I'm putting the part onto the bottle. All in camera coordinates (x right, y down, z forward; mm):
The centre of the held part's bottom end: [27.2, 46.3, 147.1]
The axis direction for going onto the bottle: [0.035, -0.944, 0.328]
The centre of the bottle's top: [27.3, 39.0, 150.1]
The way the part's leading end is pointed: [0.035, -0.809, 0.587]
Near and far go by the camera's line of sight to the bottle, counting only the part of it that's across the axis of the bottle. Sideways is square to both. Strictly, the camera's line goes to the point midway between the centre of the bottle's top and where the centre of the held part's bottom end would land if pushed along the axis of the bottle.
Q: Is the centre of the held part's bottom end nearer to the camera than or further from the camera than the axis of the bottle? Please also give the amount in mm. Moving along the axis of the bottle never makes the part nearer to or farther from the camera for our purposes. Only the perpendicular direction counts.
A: 0.4 mm nearer
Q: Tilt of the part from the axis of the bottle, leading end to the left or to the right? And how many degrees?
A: 3° left
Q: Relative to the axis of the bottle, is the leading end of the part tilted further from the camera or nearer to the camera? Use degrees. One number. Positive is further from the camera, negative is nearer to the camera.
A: 17
